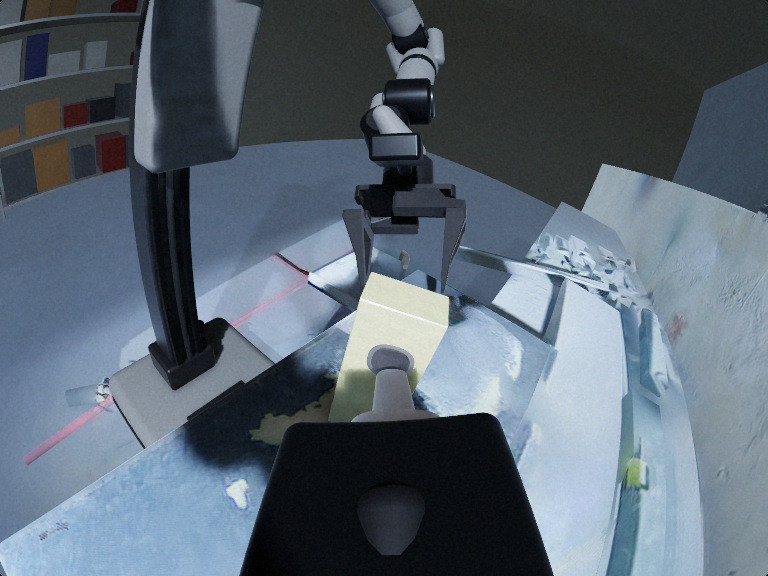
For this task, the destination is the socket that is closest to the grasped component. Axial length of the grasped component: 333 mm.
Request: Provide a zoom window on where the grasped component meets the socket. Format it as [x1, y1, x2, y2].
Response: [350, 320, 450, 420]
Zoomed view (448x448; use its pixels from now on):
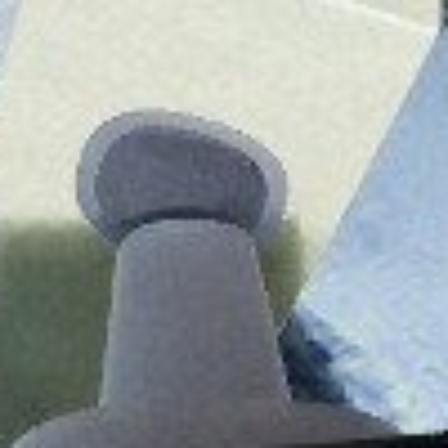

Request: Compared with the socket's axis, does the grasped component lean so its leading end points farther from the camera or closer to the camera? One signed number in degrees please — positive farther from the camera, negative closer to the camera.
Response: -12

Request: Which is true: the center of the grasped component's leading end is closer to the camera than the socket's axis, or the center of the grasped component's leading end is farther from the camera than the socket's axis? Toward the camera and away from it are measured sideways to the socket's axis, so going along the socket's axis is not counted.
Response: farther

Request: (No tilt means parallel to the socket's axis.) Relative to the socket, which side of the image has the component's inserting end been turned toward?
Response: Left

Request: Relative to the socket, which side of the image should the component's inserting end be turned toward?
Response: Right

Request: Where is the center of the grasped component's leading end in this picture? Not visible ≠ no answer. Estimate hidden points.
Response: x=184, y=253

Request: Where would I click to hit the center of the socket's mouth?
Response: x=180, y=192

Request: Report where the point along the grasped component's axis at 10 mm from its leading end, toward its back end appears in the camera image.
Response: x=189, y=327

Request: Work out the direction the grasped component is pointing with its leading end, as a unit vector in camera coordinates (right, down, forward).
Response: [-0.04, -0.71, 0.71]

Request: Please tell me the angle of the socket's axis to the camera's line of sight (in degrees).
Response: 45

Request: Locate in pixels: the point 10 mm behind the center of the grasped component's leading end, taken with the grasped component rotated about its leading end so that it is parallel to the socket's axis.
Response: x=171, y=315

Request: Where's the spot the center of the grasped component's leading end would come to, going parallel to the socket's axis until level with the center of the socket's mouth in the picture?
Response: x=194, y=208
